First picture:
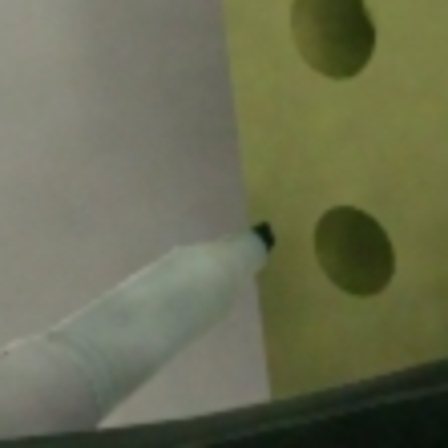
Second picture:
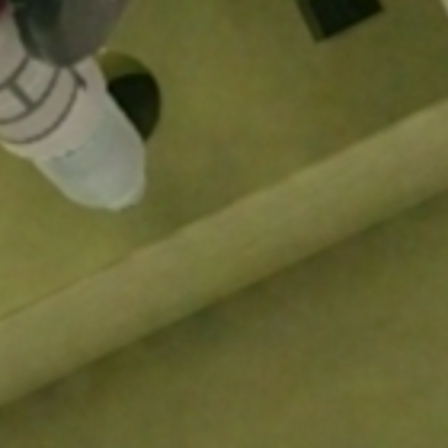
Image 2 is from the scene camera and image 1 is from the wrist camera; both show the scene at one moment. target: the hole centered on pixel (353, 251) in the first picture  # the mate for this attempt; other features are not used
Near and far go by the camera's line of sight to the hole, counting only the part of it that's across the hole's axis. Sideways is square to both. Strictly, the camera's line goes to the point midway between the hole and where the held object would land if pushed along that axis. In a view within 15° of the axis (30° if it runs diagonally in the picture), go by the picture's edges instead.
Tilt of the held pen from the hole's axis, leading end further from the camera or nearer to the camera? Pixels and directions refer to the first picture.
further

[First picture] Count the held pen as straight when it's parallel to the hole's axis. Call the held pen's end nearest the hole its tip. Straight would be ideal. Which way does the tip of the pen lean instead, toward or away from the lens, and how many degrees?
Away from the lens, 3.3°

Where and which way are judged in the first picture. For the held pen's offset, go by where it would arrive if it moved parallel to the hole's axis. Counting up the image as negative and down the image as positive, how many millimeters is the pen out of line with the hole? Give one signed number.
-5.6 mm

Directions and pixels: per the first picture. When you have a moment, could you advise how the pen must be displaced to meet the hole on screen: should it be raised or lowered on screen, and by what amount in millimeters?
Lowered, 5.6 mm

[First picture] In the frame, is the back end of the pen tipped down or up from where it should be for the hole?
down

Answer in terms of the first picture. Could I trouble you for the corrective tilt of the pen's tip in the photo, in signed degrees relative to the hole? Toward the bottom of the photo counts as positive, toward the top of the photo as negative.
+4.4°

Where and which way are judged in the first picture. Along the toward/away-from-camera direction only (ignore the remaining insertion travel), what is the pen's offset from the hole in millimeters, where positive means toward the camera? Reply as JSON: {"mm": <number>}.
{"mm": -6.4}

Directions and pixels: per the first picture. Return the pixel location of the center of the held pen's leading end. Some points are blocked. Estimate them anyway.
[269, 233]

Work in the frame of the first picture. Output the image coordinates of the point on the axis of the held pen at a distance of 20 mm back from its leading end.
[149, 321]

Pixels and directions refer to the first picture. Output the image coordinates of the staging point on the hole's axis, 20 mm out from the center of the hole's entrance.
[222, 333]

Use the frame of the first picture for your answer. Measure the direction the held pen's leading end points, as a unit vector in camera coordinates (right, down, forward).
[0.52, -0.37, 0.77]

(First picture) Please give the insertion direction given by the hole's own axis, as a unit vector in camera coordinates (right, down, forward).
[0.60, -0.33, 0.73]

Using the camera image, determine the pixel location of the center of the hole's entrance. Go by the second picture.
[108, 104]

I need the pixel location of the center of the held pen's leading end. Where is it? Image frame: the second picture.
[129, 195]

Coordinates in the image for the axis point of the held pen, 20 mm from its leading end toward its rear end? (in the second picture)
[80, 139]

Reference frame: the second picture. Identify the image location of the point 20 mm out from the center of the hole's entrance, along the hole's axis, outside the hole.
[60, 68]

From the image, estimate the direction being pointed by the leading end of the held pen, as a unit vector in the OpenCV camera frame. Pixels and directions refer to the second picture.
[0.21, 0.24, 0.95]

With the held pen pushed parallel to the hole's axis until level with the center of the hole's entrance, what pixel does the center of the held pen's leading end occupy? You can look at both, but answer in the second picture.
[133, 198]

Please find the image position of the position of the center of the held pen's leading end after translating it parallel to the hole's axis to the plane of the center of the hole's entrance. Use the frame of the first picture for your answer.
[281, 226]
